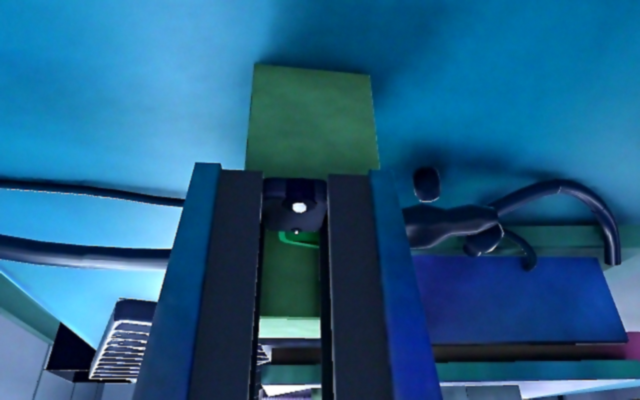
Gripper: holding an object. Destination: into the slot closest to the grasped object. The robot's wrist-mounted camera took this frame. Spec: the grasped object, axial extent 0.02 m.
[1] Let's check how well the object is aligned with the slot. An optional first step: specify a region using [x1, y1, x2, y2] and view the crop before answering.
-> [240, 110, 460, 330]
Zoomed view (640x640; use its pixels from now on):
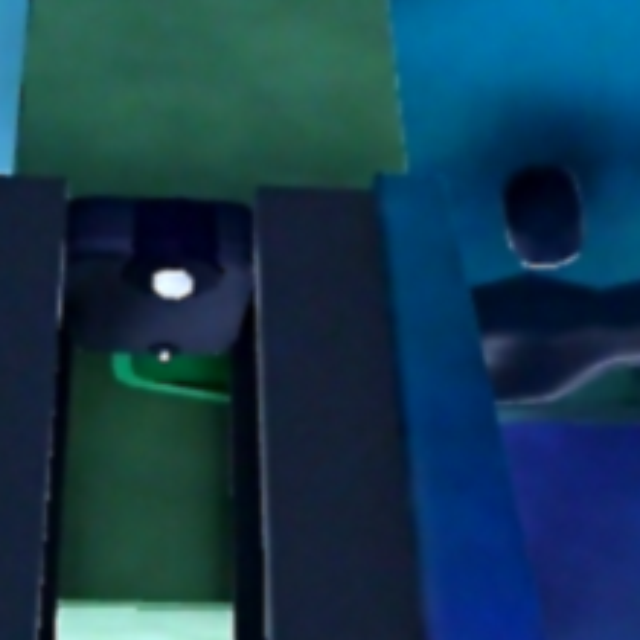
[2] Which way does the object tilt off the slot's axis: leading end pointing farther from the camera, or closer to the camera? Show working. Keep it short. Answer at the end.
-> If it were straight, the object would be seen about 27° from end-on
It's seen about 22° from end-on
Its tail end leans 27 - 22 = 5° closer to the camera, so its leading end points farther from the camera
Answer: farther
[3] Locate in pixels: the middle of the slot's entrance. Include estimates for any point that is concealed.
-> (224, 358)
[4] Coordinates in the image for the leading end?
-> (151, 335)
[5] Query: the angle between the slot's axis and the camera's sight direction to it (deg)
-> 26
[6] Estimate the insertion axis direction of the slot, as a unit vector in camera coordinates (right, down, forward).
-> [-0.14, 0.50, 0.86]
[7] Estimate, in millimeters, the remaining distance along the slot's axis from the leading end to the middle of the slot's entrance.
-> 2.6 mm
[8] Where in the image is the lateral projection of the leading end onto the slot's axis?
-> (228, 343)
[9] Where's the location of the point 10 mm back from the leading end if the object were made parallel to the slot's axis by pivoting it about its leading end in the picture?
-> (162, 271)
